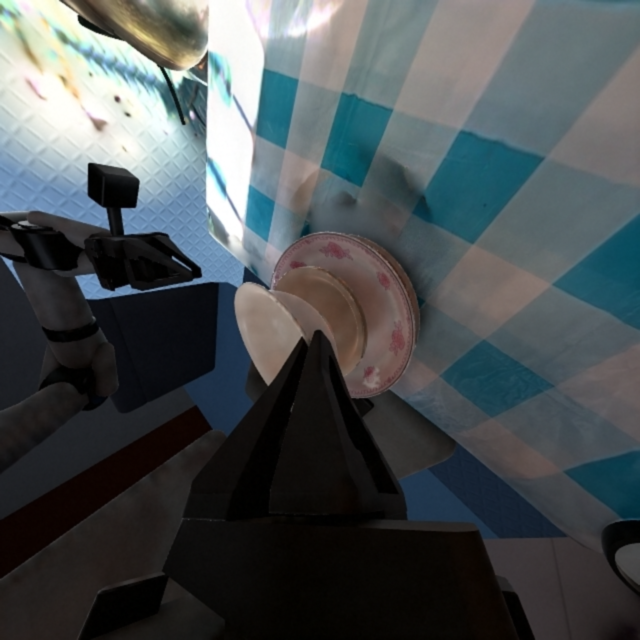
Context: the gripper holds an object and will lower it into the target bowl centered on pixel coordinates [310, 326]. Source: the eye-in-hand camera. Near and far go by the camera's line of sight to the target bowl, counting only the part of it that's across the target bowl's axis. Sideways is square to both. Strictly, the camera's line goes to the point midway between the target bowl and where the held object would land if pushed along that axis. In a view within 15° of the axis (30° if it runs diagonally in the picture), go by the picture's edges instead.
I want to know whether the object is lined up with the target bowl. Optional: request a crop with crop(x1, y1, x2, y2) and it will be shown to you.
crop(210, 190, 450, 430)
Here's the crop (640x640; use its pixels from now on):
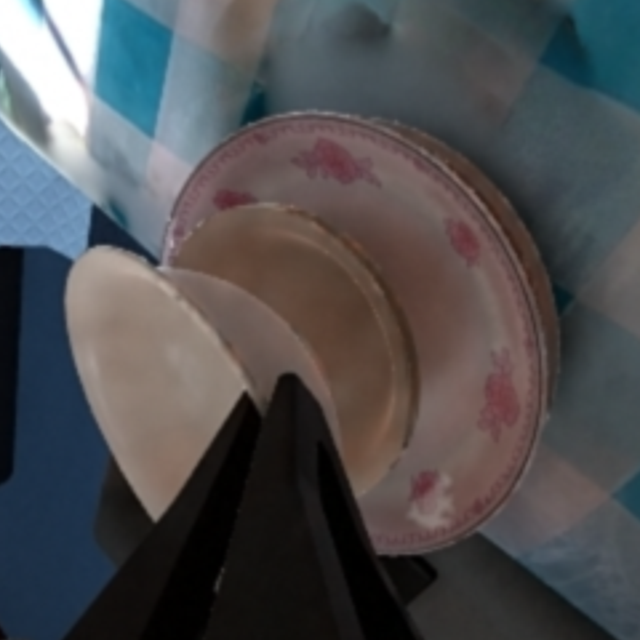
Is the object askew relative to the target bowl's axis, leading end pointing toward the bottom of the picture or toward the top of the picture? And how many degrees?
up, 1 degree
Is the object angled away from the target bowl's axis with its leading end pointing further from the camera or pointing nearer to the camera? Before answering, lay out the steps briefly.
If it were straight, the object would be seen about 46° from end-on
It's seen about 57° from end-on
Its rear end leans 57 - 46 = 11° further from the camera, so its leading end points nearer to the camera
Final answer: nearer
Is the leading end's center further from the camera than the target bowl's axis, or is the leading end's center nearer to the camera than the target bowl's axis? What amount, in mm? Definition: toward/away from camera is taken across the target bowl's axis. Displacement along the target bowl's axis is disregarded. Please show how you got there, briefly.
Leading end at [280, 379], target bowl at [268, 363]
Gap along the axis ≈ 14.1 mm
Pushed straight in, it lands at [305, 365]
Its miss has a component of 32.1 px nearer to the camera
Scale that way ≈ 1.98 px/mm
Offset = 32.1 / 1.98 = 16.2 mm
Final answer: nearer, 16.2 mm
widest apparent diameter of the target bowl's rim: 293 px
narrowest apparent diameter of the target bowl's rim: 206 px
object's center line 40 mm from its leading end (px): [178, 440]
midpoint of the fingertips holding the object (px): [284, 392]
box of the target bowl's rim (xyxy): [171, 216, 398, 493]
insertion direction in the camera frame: [0.61, -0.32, 0.73]
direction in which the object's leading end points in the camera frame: [0.71, -0.40, 0.58]
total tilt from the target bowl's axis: 11 degrees
